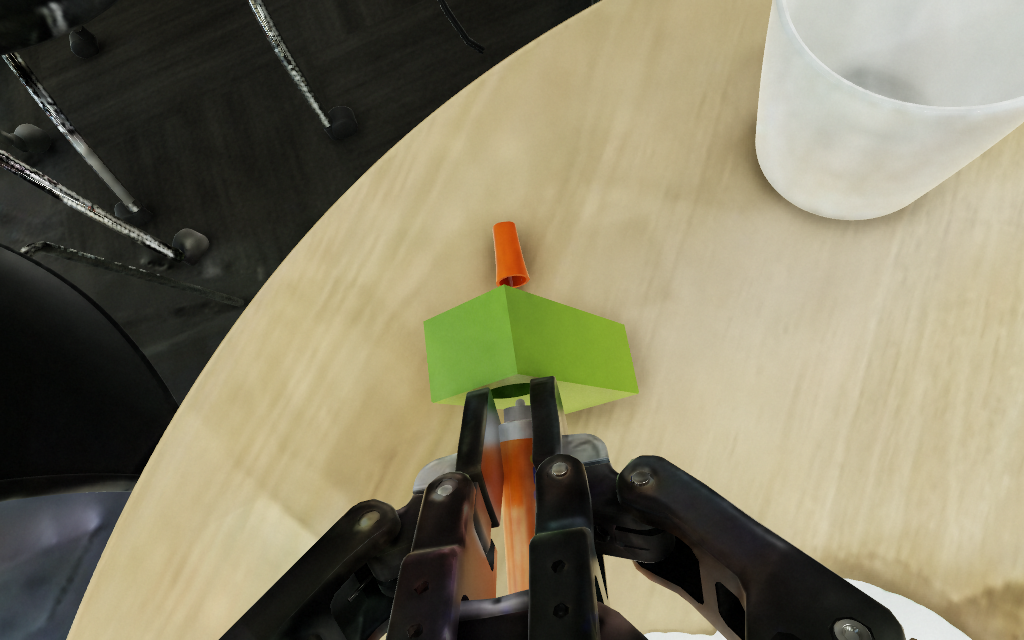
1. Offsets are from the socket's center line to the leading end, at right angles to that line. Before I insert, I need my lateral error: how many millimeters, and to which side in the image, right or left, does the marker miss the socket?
1.8 mm, right

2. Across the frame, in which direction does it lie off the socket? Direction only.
right

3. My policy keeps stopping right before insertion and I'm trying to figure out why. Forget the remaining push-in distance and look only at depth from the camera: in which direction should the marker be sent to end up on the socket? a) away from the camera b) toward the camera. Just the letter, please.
a

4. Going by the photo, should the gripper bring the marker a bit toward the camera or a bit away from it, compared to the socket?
A bit away from the camera, 5.0 mm.

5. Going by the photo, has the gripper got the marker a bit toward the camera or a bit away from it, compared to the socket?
A bit toward the camera, 5.0 mm.

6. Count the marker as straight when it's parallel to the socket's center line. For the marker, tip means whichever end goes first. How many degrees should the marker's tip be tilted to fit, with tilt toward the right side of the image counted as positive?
-4°

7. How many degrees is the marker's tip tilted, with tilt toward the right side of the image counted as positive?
4°
